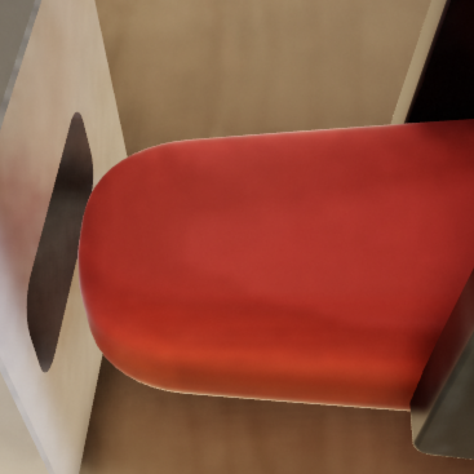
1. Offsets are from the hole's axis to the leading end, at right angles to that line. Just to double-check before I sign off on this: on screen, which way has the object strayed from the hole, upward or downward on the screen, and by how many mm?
Downward, 3.3 mm
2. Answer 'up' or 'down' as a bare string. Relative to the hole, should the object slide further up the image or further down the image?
up
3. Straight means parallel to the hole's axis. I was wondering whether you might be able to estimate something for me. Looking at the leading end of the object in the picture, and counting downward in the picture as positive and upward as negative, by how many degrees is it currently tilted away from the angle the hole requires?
+3°
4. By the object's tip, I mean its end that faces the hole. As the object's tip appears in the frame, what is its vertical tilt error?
Tip tilted down
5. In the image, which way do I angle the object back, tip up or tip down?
Tip up
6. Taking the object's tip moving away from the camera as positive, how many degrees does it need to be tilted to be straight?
2°
